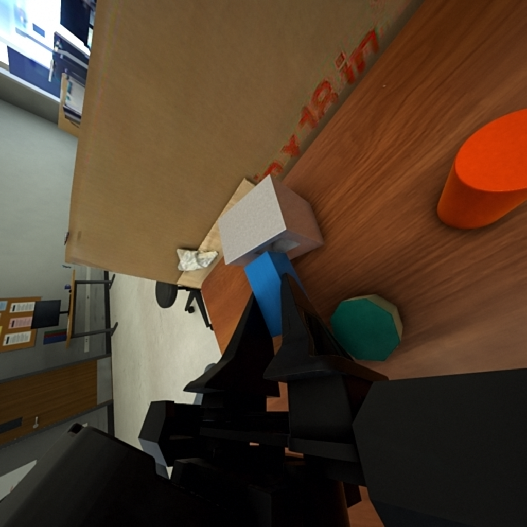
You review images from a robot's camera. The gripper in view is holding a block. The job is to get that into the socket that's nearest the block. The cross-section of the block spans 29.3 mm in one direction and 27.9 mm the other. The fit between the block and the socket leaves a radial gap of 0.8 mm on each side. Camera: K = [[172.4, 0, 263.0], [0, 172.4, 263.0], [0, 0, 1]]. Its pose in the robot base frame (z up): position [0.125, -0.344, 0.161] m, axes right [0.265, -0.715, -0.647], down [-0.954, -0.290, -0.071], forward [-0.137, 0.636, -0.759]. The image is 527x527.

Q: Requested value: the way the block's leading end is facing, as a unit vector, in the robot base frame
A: [0.69, 0.72, 0.09]
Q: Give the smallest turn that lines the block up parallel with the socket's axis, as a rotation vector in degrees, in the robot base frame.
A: [-3, 4, -8]
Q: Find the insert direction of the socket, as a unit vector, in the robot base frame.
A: [0.79, 0.61, 0.00]
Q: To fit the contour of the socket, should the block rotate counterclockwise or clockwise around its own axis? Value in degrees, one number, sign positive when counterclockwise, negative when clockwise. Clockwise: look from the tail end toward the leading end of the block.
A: 2
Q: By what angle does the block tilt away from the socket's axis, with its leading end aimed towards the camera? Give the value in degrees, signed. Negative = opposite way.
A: -1
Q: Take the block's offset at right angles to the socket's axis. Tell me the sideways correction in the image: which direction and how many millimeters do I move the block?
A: Right, 13 mm
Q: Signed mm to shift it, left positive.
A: -13 mm
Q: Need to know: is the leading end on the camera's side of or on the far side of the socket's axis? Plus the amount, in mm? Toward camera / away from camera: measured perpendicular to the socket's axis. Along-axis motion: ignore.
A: Can't tell exactly from this view: somewhere between 3 mm to the far side and 14 mm to the far side. I'd look again from closer, or from another side.
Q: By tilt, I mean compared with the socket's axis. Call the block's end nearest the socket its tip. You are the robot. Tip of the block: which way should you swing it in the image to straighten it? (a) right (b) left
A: a
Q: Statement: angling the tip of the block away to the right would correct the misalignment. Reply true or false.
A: true
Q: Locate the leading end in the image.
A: [265, 259]
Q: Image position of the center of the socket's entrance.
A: [277, 248]
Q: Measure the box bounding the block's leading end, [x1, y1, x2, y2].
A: [243, 250, 285, 267]
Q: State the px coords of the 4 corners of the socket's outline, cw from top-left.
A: [253, 253], [281, 237], [301, 243], [275, 257]
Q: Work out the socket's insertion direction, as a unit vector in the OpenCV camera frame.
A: [-0.23, -0.93, 0.28]
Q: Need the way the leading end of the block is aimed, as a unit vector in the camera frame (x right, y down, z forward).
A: [-0.39, -0.87, 0.30]
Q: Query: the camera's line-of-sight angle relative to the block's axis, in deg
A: 72 deg
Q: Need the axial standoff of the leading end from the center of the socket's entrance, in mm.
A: 5 mm
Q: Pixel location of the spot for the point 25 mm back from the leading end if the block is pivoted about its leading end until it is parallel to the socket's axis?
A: [272, 287]
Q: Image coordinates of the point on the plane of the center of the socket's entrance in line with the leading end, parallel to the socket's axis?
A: [263, 254]
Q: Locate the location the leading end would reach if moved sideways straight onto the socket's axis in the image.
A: [279, 254]
